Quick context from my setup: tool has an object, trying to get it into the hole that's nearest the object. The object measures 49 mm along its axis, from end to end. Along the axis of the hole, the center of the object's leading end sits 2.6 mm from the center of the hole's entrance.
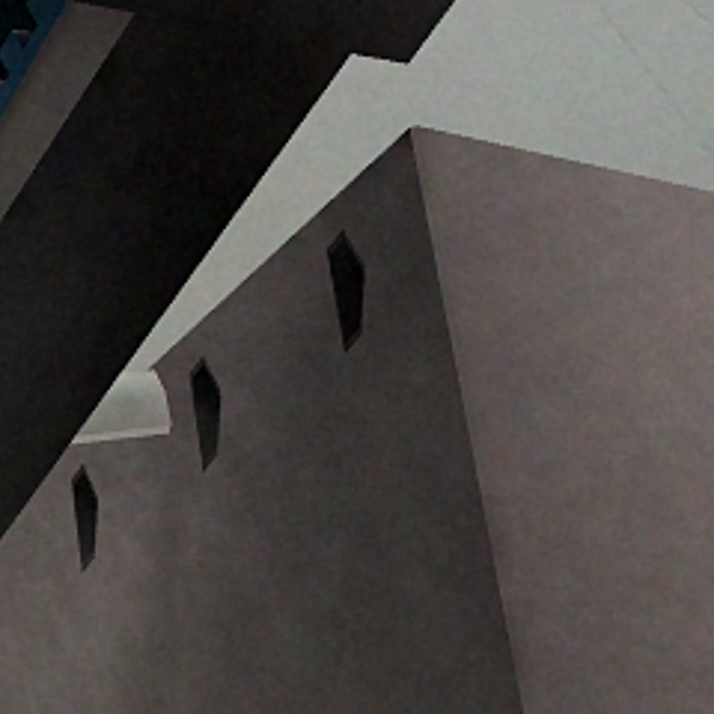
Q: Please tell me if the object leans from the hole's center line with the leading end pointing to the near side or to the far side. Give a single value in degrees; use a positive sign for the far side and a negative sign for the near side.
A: -1
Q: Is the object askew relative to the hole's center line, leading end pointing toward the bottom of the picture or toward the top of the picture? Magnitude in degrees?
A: Up, 14°
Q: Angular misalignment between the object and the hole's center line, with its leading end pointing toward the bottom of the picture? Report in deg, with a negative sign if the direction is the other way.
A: -14
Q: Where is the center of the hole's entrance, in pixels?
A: (208, 408)
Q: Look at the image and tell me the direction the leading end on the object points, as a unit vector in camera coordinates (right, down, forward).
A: [0.86, -0.11, 0.49]
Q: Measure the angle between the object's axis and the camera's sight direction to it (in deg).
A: 63°
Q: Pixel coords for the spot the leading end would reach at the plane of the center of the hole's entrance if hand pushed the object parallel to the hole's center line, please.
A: (192, 403)
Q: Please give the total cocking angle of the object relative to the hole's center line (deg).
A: 14°
